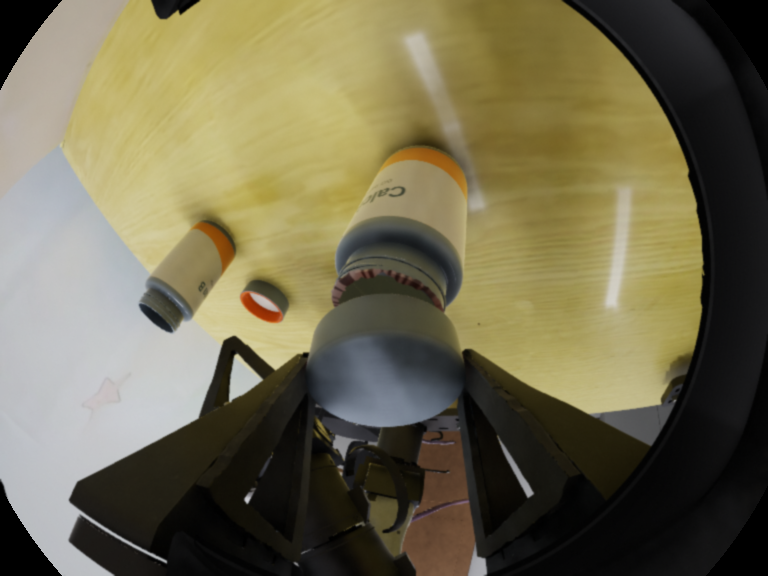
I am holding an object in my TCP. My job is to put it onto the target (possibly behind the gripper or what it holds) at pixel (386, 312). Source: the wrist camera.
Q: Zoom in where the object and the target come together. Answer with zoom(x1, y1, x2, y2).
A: zoom(280, 190, 490, 400)
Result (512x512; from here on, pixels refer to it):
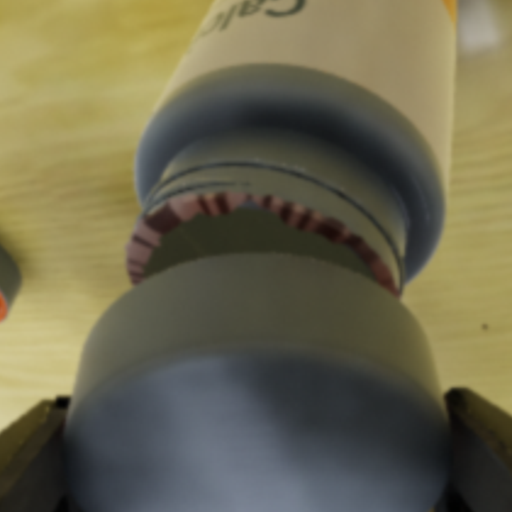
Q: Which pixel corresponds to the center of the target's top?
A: (259, 298)
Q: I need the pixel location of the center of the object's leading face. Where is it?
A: (256, 395)
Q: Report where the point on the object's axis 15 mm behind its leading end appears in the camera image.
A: (257, 481)
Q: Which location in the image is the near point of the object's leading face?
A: (287, 252)
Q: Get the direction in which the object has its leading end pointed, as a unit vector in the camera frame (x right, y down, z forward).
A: [0.00, -0.58, 0.82]
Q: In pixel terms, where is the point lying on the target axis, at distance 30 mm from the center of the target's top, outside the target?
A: (201, 491)
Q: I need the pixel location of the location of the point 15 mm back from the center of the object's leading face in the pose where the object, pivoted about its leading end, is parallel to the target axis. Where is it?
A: (230, 491)
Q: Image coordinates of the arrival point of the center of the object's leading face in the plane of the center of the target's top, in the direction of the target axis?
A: (274, 331)
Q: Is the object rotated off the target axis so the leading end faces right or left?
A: left
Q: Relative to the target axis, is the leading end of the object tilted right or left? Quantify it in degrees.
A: left, 11°
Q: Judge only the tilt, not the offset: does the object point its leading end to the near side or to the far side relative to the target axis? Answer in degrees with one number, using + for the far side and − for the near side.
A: +16
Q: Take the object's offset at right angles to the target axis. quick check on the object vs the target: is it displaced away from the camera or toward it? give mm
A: away from the camera, 7 mm
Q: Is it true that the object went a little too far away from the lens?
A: Yes
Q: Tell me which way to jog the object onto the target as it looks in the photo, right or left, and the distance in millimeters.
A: Left, 3 millimeters
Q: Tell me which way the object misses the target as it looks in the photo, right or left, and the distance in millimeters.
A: Right, 3 millimeters
